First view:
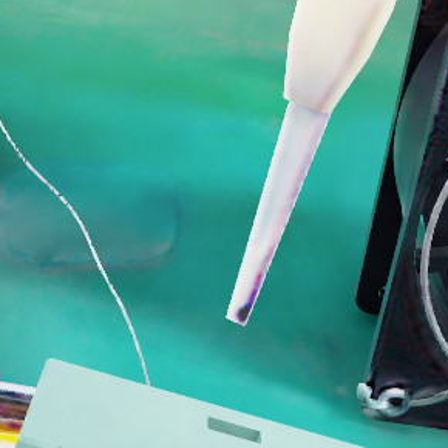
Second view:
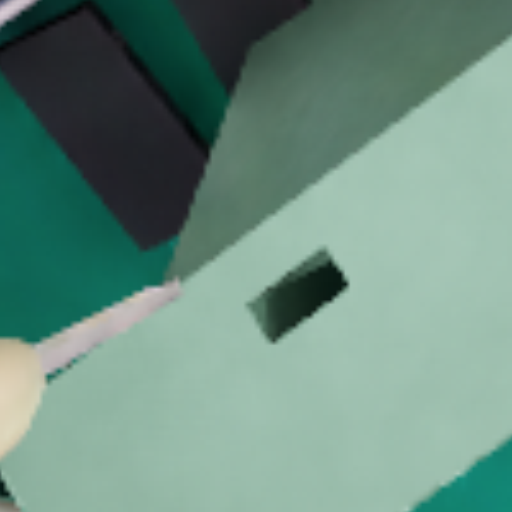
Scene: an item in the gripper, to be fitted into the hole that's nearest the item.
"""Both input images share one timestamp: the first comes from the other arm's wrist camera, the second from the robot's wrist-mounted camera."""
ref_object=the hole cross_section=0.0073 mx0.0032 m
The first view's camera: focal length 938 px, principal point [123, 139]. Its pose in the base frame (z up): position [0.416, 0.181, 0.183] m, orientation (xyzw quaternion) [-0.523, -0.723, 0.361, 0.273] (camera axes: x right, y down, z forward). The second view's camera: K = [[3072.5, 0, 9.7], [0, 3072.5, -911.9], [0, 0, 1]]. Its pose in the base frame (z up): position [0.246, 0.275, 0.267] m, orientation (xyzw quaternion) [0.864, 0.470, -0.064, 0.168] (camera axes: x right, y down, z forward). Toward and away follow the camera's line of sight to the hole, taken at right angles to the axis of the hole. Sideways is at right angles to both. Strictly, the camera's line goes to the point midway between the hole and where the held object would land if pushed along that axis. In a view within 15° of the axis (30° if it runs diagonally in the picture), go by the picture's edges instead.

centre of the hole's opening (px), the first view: [234, 430]
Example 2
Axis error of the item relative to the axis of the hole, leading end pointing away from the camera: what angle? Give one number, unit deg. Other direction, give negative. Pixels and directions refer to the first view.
+1.3
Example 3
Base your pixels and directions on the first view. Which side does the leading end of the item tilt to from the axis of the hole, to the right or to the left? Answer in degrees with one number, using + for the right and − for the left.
-1.0
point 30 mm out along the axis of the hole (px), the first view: [303, 220]
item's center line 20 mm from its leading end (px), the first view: [282, 183]
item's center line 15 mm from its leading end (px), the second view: [89, 332]
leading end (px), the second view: [163, 293]
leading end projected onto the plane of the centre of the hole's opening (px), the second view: [224, 265]
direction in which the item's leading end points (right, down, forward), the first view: [-0.27, 0.93, 0.26]
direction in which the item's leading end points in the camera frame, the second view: [0.35, 0.19, 0.91]
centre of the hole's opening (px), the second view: [298, 295]
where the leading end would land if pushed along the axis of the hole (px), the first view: [209, 405]
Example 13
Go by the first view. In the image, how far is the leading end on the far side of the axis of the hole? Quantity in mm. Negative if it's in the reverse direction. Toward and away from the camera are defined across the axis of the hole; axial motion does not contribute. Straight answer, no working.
+3.9
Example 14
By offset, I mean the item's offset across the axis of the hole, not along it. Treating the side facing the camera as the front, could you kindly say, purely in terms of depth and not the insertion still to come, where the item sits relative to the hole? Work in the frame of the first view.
Behind it
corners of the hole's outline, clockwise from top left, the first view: [207, 416], [260, 431], [261, 444], [207, 428]
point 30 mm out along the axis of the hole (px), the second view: [154, 369]
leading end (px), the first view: [236, 321]
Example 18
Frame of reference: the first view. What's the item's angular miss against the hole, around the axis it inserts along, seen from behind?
16.1 degrees clockwise
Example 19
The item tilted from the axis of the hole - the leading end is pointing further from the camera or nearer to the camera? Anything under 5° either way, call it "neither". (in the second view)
neither
